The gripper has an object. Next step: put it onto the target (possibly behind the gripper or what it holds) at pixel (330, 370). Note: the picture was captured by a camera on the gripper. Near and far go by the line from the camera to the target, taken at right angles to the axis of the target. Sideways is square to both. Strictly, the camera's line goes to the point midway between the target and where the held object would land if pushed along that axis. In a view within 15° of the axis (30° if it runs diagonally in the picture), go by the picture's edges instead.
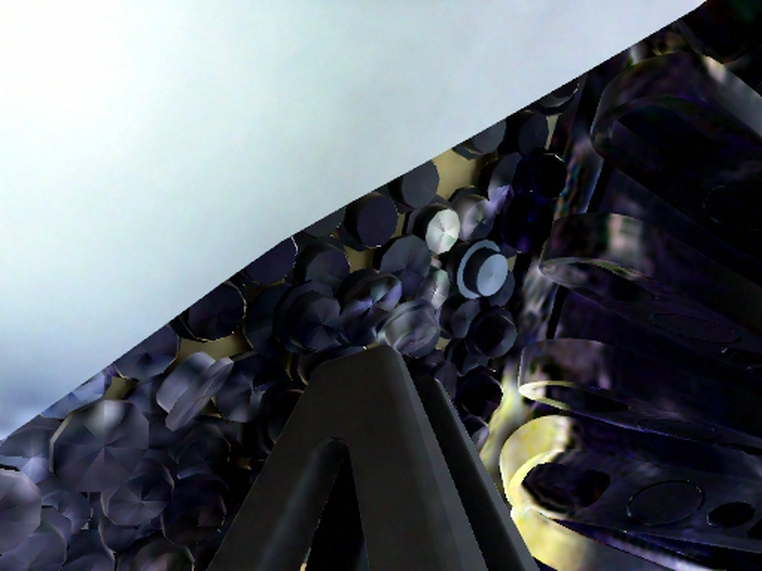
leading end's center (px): (341, 377)
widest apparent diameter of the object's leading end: 76 px
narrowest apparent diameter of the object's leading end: 52 px
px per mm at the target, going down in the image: 5.4
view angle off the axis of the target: 43°
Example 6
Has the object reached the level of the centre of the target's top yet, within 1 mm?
no
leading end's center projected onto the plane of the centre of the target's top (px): (320, 359)
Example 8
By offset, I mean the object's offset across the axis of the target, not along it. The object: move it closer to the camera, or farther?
Farther
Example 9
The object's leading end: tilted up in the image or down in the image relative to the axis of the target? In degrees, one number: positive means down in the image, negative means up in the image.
-2
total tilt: 2°
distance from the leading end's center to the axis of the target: 4 mm
